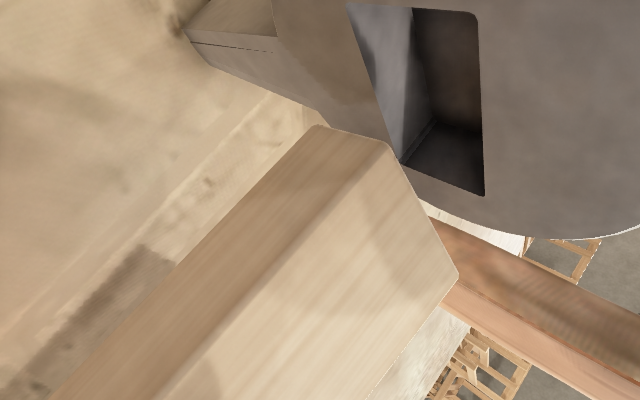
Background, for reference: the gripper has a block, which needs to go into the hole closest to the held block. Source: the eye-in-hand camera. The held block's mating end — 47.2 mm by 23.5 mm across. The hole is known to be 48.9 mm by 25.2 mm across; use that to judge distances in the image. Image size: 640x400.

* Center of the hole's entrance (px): (424, 114)
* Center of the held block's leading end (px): (393, 203)
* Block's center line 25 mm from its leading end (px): (322, 286)
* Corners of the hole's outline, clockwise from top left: (343, 1), (477, 12), (485, 198), (399, 163)
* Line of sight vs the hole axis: 58°
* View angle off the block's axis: 72°
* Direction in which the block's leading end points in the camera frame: [0.66, -0.73, 0.19]
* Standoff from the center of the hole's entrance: 15.7 mm
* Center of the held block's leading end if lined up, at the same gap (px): (381, 169)
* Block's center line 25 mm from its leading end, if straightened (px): (327, 290)
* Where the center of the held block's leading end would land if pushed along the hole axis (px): (430, 153)
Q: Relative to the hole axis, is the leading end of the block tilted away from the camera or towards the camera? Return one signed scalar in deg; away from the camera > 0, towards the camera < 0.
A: -1
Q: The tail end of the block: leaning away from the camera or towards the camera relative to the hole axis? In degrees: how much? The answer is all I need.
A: 1° away
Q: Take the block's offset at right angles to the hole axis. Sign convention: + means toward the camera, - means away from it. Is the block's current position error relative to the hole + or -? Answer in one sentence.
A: The error is -.
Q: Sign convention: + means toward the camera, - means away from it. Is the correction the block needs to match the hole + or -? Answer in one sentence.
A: The correction is +.
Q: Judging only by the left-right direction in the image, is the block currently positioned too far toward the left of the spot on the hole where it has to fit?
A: No
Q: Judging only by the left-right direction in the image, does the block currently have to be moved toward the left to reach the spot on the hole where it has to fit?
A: Yes
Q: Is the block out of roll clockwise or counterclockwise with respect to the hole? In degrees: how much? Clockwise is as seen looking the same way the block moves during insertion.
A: 13° counterclockwise
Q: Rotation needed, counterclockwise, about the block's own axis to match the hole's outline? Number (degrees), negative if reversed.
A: -13
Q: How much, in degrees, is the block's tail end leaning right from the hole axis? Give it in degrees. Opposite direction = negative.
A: -3
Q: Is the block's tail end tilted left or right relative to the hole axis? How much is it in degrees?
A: 3° left
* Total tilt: 3°
